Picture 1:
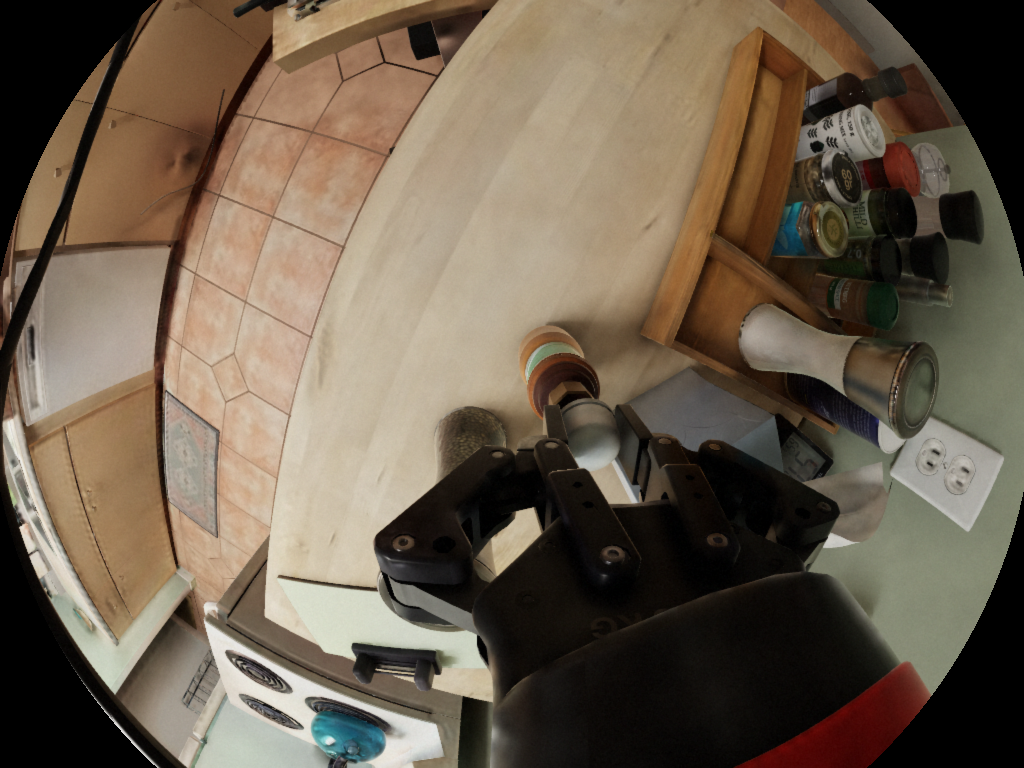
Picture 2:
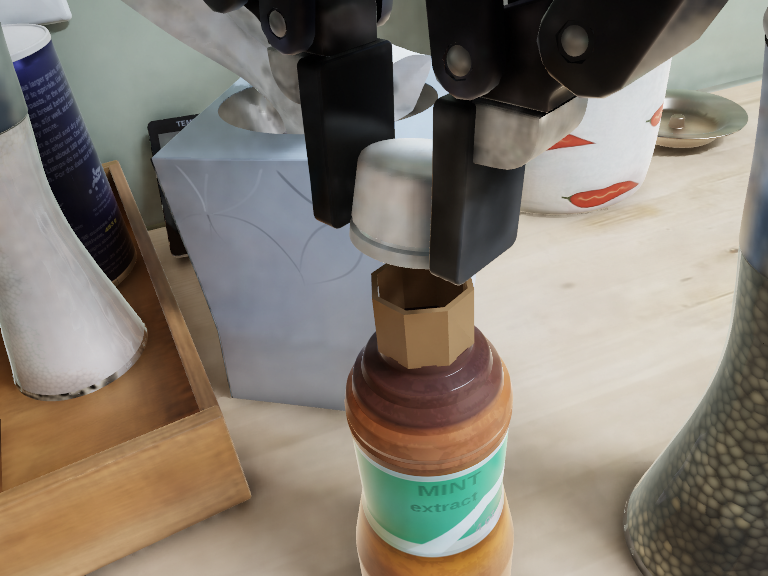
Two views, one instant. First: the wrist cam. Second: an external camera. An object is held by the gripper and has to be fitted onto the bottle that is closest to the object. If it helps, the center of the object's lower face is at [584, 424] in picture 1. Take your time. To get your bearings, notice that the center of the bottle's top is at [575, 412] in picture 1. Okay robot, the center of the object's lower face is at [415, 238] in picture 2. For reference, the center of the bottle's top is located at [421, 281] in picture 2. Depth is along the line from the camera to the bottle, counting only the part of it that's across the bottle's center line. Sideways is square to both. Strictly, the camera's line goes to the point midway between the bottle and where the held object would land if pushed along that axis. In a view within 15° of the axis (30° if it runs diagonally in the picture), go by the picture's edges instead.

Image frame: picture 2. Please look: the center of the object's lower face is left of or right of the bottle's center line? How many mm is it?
Left, 0.6 mm

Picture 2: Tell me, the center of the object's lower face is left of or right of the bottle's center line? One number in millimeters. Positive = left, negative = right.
0.6

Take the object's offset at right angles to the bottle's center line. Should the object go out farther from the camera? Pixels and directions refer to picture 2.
No

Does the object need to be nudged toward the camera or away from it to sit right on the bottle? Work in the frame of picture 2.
Toward it

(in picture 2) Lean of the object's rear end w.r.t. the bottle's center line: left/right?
Right

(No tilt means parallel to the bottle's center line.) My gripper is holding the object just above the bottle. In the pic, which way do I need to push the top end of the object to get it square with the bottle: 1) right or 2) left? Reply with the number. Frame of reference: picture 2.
2

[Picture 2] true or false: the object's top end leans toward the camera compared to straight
false

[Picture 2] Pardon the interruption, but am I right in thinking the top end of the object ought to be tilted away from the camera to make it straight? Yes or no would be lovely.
No
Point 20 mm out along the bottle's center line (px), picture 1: [582, 428]
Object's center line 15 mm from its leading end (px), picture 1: [589, 443]
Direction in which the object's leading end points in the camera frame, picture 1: [0.01, -0.47, 0.88]
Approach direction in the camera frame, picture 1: [-0.01, -0.28, 0.96]
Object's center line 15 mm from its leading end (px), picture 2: [422, 175]
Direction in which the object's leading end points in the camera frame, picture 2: [-0.07, 0.87, 0.50]
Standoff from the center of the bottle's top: 9.0 mm
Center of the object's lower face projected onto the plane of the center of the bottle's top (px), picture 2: [417, 270]
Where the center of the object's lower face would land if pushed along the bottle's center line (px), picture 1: [580, 417]

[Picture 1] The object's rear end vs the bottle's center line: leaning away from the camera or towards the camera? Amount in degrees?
Away, 10°

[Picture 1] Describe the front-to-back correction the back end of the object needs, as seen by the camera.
Leaning toward the camera
